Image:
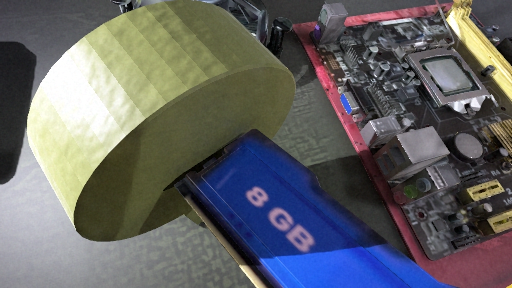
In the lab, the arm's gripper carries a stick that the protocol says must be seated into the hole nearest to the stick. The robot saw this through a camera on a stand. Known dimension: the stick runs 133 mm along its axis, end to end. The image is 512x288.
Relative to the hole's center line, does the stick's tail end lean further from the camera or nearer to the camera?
Nearer

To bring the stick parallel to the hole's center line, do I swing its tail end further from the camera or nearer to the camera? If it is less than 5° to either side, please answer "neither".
Further

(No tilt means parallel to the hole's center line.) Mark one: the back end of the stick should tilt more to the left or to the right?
left

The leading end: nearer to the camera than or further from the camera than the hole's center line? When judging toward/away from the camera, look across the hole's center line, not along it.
Nearer

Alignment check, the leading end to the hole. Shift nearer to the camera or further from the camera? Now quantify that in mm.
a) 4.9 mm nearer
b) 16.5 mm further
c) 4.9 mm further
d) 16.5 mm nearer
c

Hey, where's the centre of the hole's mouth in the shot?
[205, 162]

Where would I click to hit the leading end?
[216, 157]

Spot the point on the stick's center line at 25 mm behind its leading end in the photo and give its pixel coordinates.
[266, 205]

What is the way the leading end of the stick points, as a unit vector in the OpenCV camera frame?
[-0.65, -0.53, 0.54]

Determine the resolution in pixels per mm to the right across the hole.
2.9

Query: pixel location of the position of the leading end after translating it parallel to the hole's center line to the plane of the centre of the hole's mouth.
[211, 151]
